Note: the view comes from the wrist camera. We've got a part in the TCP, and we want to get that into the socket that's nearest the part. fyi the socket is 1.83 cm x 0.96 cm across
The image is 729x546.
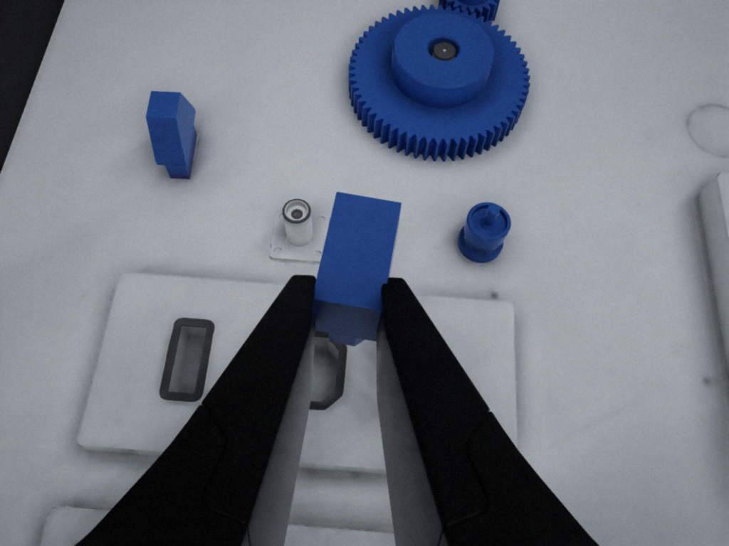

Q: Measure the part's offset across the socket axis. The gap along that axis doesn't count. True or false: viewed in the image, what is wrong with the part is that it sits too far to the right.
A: True
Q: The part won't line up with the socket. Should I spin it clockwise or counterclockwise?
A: Spin it 7.6° counterclockwise.
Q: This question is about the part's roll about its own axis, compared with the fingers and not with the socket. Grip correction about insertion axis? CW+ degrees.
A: -9.8°
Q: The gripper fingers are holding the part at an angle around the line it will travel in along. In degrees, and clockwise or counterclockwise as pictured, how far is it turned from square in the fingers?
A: 9.8 degrees, clockwise
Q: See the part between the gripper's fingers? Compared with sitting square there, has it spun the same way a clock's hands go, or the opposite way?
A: It has spun the same way as a clock's hands, by 9.8°.
